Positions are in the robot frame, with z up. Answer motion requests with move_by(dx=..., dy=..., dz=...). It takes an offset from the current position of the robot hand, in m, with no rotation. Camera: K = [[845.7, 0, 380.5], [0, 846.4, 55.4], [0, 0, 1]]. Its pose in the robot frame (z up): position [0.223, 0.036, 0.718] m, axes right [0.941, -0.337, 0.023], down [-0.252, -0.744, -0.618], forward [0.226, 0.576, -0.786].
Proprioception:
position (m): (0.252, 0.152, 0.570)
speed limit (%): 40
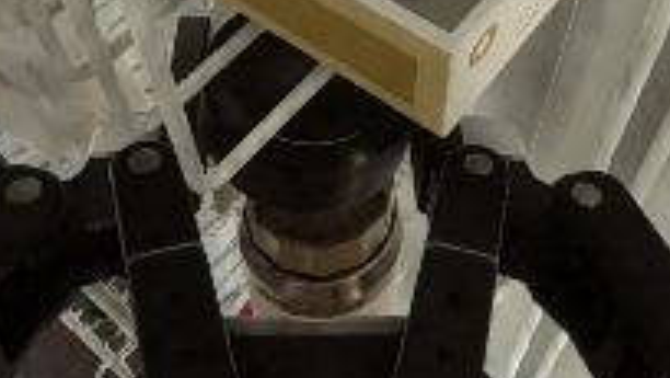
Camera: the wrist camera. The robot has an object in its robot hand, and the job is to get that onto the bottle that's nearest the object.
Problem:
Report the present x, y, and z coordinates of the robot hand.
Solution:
(0.252, 0.152, 0.570)
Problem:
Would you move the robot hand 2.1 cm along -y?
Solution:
move_by(dx=0.000, dy=-0.021, dz=0.000)
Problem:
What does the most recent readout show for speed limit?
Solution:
40%
